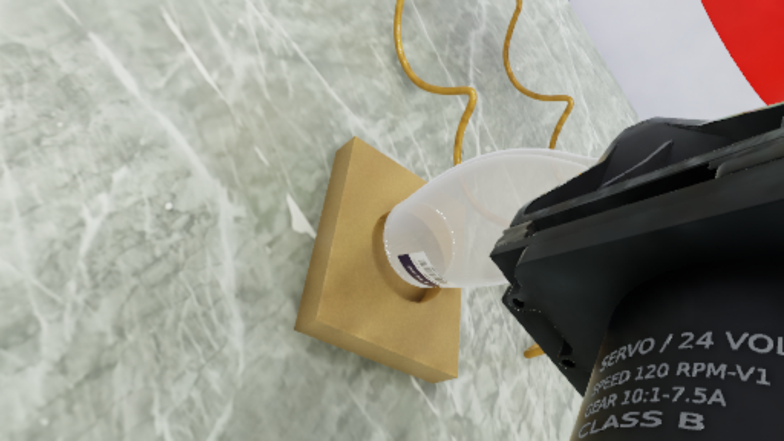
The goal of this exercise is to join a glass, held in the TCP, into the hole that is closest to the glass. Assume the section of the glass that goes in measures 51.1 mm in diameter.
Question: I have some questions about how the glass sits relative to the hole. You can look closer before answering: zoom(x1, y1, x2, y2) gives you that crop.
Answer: zoom(300, 100, 540, 340)
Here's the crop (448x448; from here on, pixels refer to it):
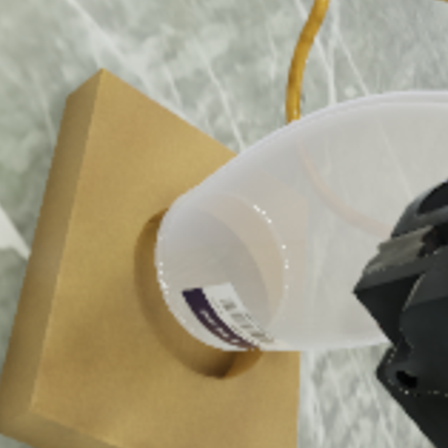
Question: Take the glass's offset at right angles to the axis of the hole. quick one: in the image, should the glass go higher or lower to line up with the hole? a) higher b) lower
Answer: b
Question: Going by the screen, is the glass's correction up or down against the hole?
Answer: The correction is down on the screen.
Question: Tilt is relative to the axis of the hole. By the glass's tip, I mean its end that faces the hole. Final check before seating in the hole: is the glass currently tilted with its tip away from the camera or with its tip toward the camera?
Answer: It is tilted with its tip 10° away from the camera.
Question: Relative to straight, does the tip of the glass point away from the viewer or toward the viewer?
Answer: away
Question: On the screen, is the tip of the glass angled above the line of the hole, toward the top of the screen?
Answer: Yes
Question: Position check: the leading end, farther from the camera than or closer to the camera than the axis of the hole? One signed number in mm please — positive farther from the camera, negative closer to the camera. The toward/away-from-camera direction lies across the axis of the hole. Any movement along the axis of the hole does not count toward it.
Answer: 3.6
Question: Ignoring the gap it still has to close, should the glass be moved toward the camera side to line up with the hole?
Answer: Yes
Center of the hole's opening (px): (205, 289)
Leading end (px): (224, 267)
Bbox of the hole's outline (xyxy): [133, 205, 269, 378]
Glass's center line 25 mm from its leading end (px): (280, 248)
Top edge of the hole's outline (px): (164, 208)
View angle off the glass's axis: 39°
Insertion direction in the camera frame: [-0.64, 0.37, 0.68]
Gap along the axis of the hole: 7.3 mm
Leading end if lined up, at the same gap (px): (222, 281)
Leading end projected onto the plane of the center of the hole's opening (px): (207, 275)
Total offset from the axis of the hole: 5.0 mm
